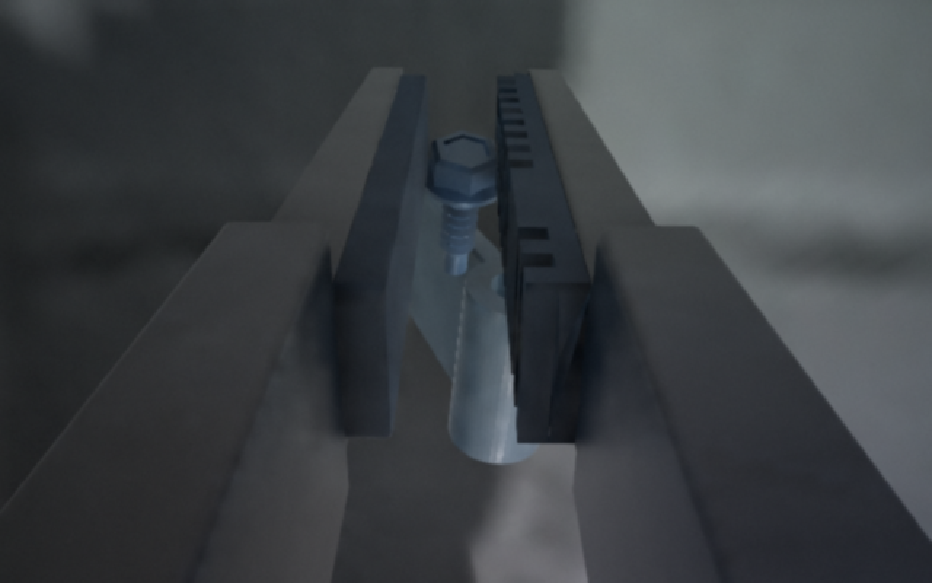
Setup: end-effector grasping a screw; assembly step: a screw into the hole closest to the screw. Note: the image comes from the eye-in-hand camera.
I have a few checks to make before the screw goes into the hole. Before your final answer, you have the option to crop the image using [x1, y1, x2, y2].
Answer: [260, 90, 540, 370]
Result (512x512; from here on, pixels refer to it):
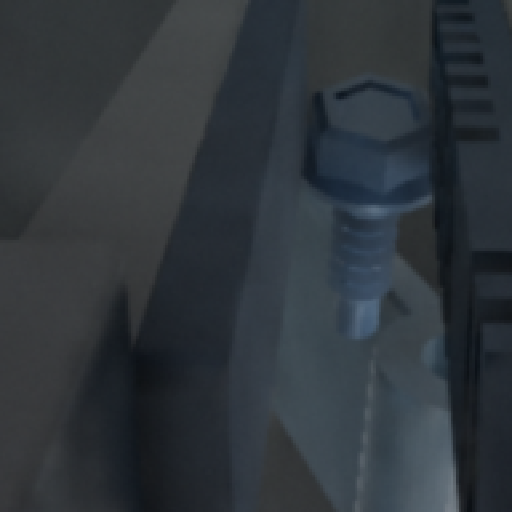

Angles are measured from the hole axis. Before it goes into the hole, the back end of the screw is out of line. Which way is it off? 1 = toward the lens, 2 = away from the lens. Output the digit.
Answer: 1

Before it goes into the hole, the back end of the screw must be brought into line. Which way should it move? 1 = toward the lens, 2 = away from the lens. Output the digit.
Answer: 2

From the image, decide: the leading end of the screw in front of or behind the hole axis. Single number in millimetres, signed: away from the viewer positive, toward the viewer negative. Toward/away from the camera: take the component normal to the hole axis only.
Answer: -3

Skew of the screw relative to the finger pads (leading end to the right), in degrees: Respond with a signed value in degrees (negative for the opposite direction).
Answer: -4

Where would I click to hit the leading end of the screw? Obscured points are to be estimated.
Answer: (353, 337)

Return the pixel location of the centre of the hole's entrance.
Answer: (470, 359)

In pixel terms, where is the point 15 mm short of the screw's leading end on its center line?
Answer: (369, 177)

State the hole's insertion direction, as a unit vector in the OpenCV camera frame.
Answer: [-0.10, 0.83, 0.56]

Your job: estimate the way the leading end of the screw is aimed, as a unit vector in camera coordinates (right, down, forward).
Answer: [-0.08, 0.71, 0.70]

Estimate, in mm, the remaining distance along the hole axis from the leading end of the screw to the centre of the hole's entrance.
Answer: 2 mm

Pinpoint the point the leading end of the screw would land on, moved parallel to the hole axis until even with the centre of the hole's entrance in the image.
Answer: (351, 364)

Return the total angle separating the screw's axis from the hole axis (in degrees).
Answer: 11 degrees

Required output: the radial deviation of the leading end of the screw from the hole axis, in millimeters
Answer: 10 mm
